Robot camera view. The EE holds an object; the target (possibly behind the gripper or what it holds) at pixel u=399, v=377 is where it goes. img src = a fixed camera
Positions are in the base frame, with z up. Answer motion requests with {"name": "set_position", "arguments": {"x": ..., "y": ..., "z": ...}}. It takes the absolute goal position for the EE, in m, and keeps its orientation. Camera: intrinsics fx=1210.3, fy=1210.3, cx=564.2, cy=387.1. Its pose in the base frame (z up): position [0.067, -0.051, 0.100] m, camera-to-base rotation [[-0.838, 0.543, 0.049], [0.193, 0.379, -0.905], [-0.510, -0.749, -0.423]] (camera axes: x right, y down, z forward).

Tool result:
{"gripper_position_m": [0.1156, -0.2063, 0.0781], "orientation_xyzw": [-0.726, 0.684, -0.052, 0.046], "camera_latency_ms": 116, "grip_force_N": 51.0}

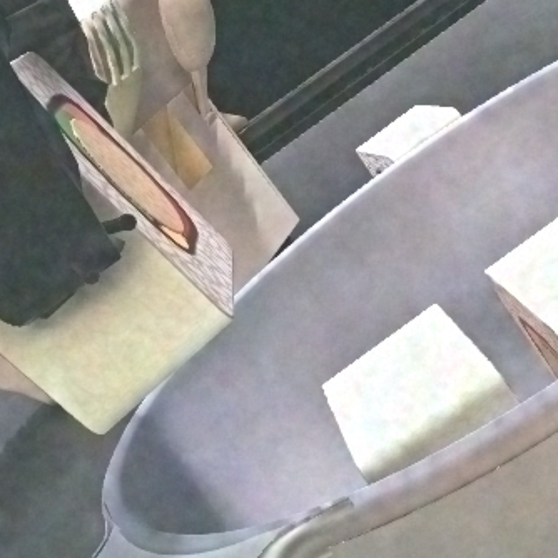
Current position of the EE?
[0.1156, -0.2063, 0.0781]
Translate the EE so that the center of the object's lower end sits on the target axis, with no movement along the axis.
{"name": "set_position", "arguments": {"x": 0.1065, "y": -0.2033, "z": 0.0781}}
